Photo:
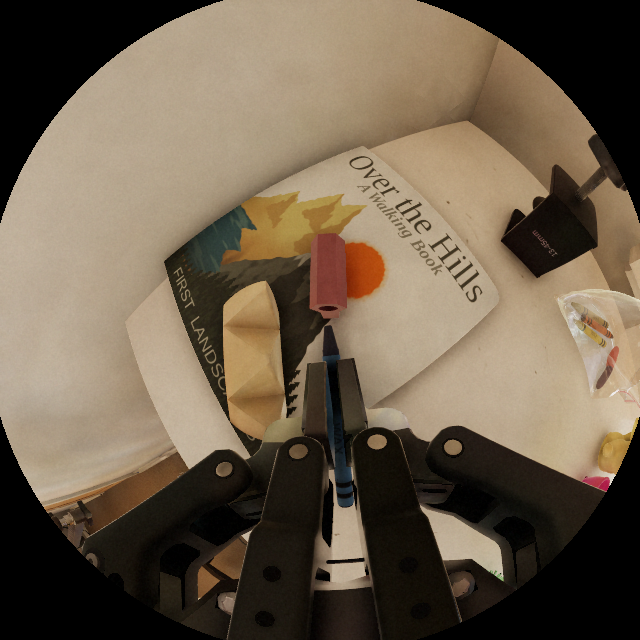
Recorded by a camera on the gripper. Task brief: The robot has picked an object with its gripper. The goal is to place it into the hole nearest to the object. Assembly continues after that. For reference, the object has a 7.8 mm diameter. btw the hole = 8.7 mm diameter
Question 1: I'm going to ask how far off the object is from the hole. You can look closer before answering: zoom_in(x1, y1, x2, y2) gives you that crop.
zoom_in(280, 290, 390, 400)
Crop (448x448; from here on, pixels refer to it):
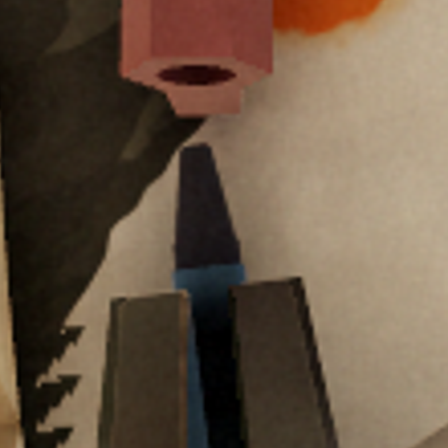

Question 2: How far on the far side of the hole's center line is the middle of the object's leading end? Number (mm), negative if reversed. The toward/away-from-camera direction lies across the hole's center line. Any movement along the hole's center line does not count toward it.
-2

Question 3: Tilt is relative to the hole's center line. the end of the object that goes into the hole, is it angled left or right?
left

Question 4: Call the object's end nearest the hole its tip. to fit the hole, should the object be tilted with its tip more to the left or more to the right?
right

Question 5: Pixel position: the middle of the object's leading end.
(194, 145)

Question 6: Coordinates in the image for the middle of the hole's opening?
(196, 75)

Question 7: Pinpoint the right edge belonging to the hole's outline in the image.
(236, 75)

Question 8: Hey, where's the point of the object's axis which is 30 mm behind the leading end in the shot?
(225, 428)

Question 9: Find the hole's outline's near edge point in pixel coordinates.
(196, 65)

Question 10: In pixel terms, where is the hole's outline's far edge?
(196, 85)

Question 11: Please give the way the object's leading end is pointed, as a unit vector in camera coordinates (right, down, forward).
[-0.10, -0.98, 0.19]

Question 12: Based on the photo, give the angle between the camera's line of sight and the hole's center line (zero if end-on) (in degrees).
75°

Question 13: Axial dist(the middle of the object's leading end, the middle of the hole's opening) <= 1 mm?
No

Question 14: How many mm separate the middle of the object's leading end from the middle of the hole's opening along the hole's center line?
8 mm

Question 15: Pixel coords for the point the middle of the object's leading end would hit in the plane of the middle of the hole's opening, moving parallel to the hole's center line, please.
(195, 71)

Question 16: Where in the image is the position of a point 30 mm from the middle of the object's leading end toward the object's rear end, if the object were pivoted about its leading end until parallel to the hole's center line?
(193, 430)
